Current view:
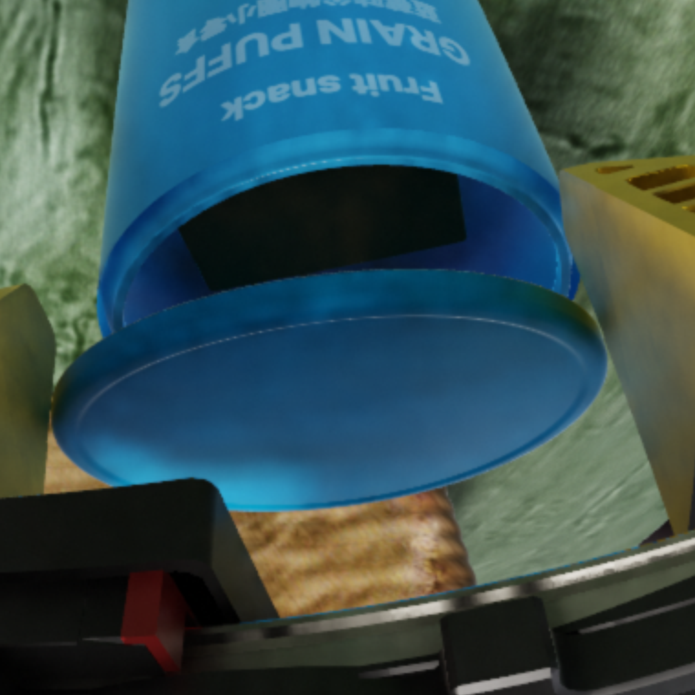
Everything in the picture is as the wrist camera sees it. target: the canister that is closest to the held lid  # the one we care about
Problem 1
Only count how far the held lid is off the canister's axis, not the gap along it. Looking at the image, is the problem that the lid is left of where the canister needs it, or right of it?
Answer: It's left of it.
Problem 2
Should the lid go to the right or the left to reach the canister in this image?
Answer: The right
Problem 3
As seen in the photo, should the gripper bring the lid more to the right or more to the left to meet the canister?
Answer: It should bring it more to the right.
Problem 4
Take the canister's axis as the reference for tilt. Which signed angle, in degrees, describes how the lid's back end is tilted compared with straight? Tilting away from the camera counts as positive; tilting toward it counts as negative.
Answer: +9°
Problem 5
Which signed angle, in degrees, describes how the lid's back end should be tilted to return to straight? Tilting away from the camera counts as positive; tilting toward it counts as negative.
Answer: -9°
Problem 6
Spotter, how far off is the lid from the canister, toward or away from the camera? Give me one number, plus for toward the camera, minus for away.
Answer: -2 mm
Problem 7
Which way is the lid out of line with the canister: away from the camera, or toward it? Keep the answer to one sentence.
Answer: It is out of line away from the camera.
